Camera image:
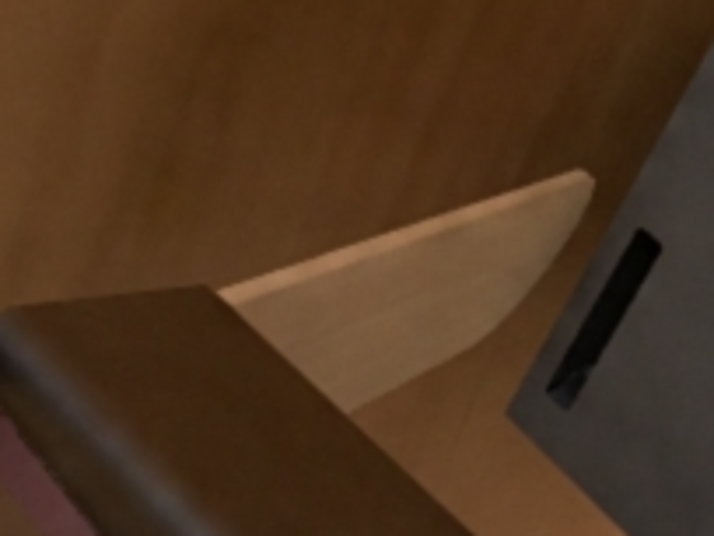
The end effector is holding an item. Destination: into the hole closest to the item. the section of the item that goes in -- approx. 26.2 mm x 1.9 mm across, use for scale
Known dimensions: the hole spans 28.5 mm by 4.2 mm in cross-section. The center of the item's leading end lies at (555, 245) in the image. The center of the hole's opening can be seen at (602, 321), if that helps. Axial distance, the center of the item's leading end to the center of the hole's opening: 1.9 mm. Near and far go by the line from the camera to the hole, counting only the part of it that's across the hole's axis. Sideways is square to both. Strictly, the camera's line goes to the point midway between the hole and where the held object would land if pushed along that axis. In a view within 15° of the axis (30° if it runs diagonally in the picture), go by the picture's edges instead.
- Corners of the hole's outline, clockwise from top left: (639, 224), (665, 246), (566, 414), (543, 392)
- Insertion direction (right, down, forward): [0.57, -0.08, 0.82]
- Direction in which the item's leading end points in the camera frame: [0.34, 0.05, 0.94]
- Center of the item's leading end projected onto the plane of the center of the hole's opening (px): (564, 241)
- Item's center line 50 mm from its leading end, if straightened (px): (276, 369)

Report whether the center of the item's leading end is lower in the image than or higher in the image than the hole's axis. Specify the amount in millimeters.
Higher, 10.9 mm

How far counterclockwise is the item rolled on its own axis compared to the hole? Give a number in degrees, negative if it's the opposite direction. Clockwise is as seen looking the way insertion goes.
-1

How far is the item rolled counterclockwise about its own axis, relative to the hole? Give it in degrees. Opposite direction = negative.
-1

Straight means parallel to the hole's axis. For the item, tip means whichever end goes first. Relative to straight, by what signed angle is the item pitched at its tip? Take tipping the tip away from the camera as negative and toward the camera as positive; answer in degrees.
-17°

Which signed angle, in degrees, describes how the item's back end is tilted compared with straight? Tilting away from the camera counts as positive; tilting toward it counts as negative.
-17°
